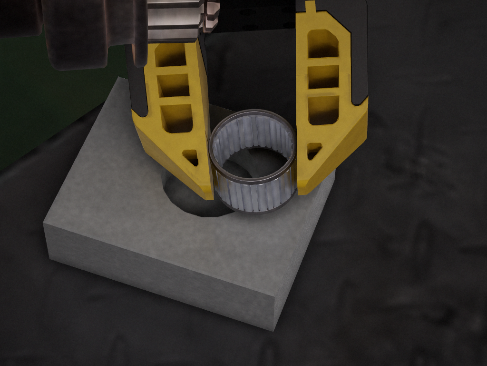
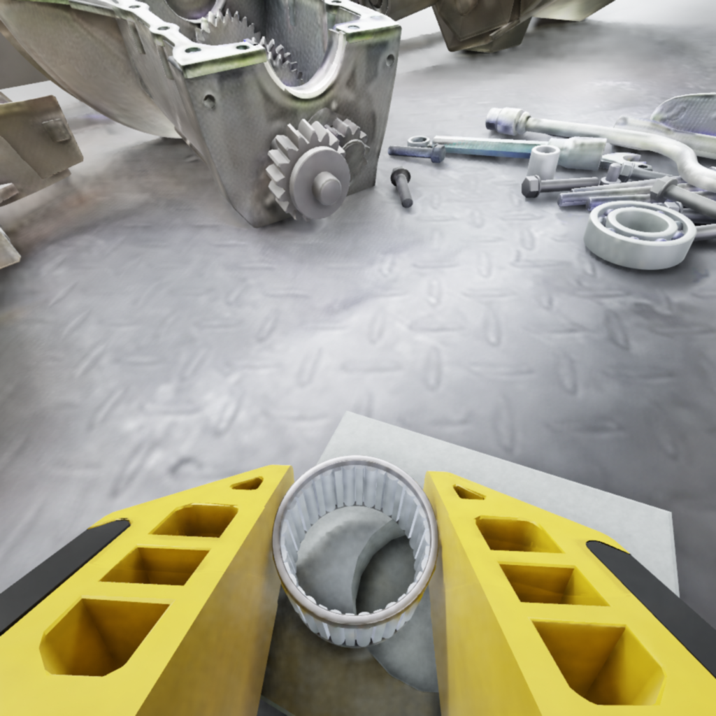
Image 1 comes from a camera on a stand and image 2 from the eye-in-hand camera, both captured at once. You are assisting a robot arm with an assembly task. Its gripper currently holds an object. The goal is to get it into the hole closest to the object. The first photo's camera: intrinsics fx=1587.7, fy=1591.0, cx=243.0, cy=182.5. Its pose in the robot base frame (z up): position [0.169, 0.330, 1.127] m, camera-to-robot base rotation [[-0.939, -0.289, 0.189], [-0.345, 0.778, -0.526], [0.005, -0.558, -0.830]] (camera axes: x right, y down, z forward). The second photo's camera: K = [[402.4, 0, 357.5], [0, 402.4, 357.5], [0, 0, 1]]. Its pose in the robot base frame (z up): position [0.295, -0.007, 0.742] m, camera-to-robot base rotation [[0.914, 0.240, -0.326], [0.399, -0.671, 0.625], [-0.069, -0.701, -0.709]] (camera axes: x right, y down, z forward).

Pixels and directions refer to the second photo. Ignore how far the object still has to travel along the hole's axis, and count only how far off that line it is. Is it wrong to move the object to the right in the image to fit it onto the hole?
No
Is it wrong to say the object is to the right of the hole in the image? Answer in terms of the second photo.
Yes
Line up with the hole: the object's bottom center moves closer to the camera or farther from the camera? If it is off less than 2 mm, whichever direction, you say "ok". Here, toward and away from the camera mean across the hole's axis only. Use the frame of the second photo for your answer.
Closer
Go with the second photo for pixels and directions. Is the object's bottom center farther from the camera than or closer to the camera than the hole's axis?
Farther
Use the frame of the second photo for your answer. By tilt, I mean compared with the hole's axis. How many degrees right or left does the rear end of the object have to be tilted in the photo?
4° left.
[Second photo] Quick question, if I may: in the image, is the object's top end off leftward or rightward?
It is off 4° rightward.
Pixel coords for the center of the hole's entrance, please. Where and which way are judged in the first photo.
(210, 176)
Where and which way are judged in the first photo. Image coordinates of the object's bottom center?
(256, 179)
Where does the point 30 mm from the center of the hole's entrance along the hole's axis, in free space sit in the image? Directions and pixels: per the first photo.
(209, 128)
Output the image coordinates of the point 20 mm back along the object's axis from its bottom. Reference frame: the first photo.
(253, 148)
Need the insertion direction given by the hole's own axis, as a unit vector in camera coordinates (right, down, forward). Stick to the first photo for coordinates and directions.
[-0.01, 0.56, 0.83]
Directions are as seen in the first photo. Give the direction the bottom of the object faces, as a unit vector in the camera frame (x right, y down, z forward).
[0.07, 0.56, 0.83]
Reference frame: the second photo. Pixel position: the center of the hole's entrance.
(430, 590)
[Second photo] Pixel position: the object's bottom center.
(355, 565)
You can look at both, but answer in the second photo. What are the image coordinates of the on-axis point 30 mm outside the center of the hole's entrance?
(441, 540)
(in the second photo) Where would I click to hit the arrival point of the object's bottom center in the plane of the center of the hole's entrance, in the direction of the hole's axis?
(356, 569)
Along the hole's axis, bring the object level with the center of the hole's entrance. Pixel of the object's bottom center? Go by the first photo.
(256, 184)
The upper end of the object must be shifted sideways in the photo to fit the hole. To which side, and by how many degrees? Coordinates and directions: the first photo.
Right, 4°
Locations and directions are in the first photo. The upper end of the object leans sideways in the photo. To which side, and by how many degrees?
Left, 4°
